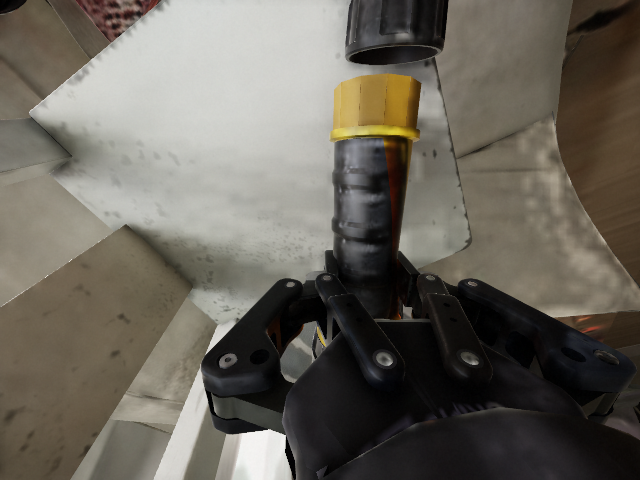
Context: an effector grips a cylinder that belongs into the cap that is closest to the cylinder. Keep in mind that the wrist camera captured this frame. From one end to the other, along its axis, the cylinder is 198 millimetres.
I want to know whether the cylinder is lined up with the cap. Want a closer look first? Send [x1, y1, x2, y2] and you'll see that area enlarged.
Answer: [220, 0, 580, 360]
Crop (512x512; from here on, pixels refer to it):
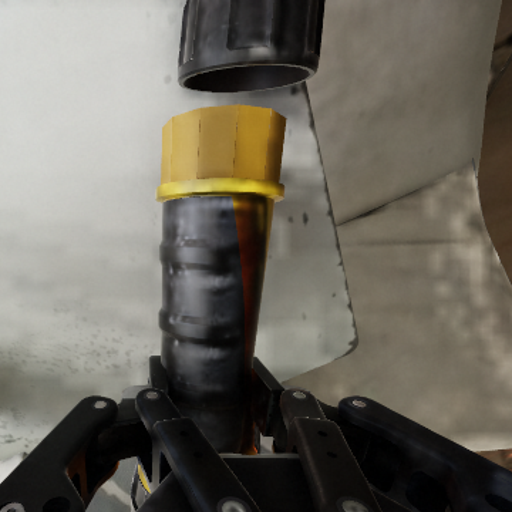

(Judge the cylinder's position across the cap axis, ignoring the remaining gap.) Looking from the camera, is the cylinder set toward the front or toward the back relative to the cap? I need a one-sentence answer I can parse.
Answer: It is set toward the front.

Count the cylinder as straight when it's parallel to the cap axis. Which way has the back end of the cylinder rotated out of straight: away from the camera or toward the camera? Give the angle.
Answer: Toward the camera, 11.8°

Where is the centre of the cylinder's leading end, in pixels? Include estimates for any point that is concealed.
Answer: (222, 128)

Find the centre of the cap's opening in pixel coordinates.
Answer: (243, 80)

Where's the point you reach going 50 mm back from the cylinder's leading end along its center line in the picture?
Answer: (213, 261)

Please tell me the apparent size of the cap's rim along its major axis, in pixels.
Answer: 126 px

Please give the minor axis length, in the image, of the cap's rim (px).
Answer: 25 px

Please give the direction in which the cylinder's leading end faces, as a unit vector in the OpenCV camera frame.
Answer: [0.01, -0.96, -0.28]

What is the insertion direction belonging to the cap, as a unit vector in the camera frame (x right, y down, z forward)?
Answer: [-0.02, -0.88, -0.47]

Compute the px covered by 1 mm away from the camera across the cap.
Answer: 0.5

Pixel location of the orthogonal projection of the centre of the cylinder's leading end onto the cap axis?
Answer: (238, 130)

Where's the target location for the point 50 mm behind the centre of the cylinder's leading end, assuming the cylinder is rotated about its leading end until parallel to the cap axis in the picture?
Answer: (212, 257)

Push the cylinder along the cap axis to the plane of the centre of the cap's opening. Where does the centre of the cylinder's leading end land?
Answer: (226, 74)
